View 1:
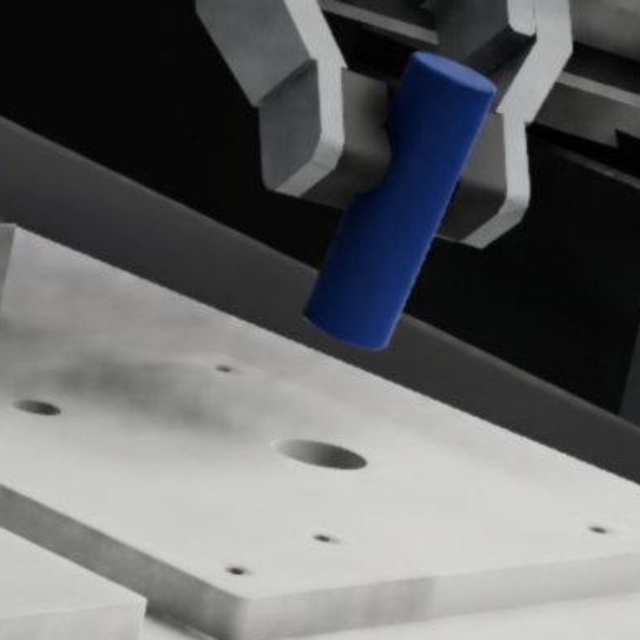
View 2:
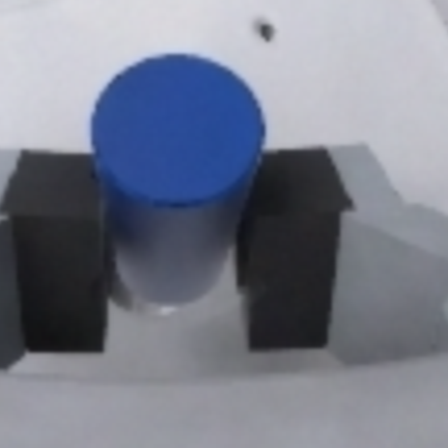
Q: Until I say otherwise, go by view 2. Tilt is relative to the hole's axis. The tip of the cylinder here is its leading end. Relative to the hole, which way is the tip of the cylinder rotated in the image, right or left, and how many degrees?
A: Right, 9 degrees

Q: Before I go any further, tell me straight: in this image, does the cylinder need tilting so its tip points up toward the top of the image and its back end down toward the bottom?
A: Yes

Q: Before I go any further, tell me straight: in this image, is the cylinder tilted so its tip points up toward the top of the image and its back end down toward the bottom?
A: No

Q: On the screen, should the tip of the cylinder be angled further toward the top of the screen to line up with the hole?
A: Yes
